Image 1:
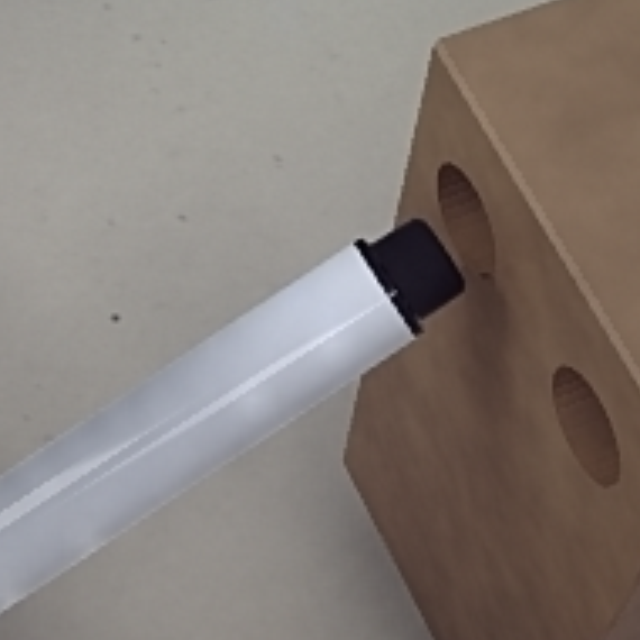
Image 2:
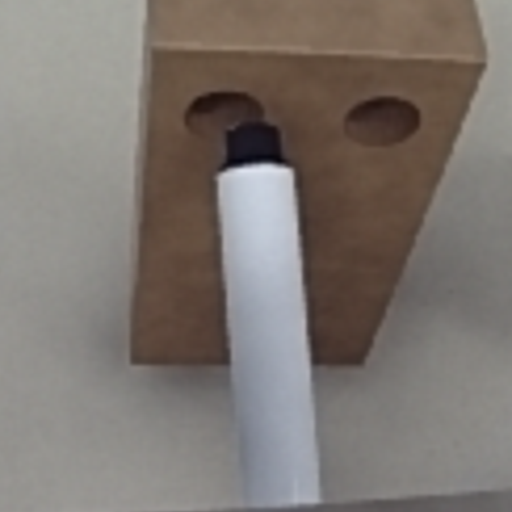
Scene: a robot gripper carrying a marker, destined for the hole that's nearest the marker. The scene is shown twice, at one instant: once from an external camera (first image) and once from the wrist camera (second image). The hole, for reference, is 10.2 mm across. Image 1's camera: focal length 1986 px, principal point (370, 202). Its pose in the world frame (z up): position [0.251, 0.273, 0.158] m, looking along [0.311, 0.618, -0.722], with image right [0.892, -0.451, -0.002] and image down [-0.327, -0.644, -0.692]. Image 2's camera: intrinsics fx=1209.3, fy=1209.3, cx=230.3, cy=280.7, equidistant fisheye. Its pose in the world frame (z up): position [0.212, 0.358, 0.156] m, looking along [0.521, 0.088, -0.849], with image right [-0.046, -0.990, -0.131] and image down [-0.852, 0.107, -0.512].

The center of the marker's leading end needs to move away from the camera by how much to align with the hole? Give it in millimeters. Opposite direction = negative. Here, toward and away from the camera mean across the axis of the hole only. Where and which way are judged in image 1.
+3.5

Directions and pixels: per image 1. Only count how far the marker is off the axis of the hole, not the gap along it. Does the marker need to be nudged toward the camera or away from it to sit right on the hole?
Away from it

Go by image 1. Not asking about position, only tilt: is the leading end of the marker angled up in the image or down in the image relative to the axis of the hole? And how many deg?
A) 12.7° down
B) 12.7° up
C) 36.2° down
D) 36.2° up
B

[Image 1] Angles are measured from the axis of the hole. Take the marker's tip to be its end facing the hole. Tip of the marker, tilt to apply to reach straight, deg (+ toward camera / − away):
-17.9°

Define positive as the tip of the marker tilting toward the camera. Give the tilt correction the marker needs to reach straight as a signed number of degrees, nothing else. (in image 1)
-17.9
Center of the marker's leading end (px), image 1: (444, 250)
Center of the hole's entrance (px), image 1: (465, 221)
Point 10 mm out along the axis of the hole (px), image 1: (358, 261)
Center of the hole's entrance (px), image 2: (224, 117)
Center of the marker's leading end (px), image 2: (251, 129)
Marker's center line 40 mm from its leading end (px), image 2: (277, 457)
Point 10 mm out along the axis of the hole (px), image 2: (227, 180)
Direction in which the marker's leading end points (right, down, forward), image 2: [-0.08, -0.98, 0.17]
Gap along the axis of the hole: 3.9 mm
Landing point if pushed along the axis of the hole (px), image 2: (249, 105)
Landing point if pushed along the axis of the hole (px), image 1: (486, 234)
